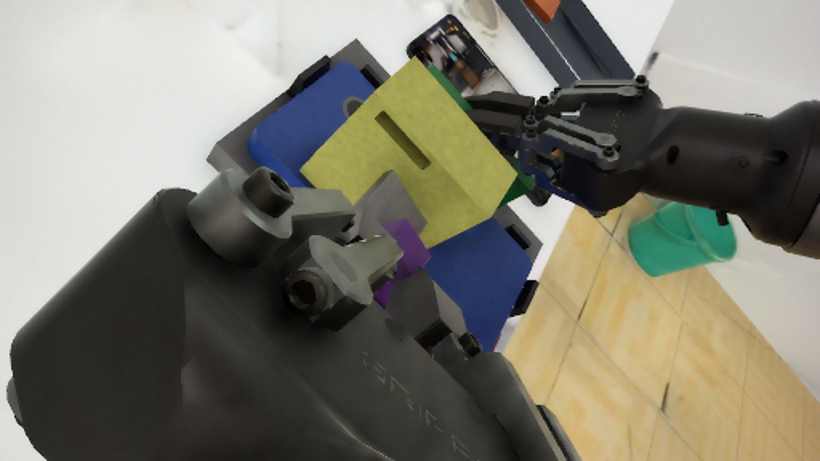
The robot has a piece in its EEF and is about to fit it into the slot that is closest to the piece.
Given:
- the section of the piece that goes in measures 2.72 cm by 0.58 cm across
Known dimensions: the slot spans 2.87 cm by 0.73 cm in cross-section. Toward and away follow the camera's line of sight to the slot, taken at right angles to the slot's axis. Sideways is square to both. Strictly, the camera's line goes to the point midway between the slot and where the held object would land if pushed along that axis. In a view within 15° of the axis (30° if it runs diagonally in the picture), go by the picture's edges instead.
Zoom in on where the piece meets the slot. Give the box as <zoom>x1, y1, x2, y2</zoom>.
<zoom>300, 80, 520, 300</zoom>
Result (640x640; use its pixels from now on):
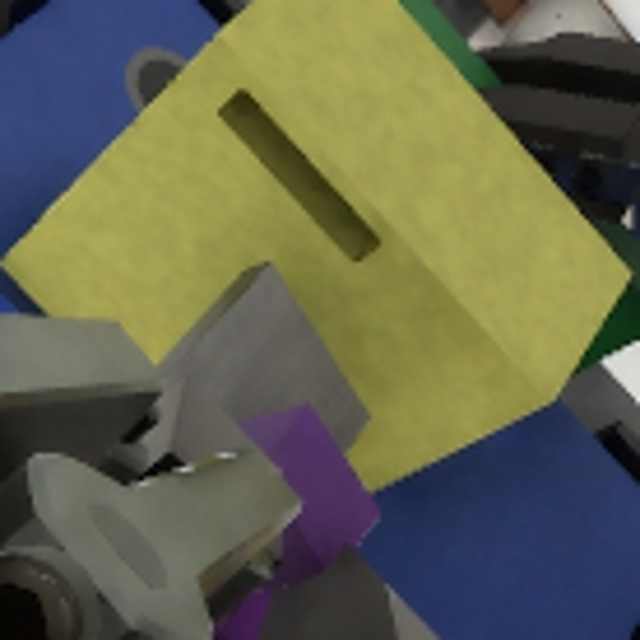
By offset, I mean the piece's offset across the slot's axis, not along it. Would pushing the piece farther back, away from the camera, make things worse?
Yes
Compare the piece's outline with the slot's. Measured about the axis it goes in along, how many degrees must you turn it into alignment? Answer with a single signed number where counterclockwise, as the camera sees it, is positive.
+14 degrees
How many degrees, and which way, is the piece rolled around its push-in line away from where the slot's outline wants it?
14° clockwise.
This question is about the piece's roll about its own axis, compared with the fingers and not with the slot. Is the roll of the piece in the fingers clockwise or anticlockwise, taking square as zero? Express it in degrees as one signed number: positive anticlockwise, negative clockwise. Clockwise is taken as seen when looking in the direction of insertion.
-13
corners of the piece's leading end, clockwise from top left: (243, 268), (273, 257), (375, 417), (345, 424)
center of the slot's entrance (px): (300, 178)
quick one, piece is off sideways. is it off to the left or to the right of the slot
to the right
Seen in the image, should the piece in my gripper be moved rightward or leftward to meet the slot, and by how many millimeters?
Leftward, 16.0 mm
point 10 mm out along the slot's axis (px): (263, 217)
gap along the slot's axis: 13.6 mm
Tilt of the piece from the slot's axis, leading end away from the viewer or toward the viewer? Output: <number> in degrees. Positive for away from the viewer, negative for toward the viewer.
2
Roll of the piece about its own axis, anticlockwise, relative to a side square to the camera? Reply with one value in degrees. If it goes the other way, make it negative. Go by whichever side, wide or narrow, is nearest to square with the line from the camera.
-25
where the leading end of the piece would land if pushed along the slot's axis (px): (356, 287)
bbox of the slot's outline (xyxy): [215, 86, 384, 265]
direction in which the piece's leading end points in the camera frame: [0.47, -0.61, 0.64]
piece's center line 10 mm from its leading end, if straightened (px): (274, 388)
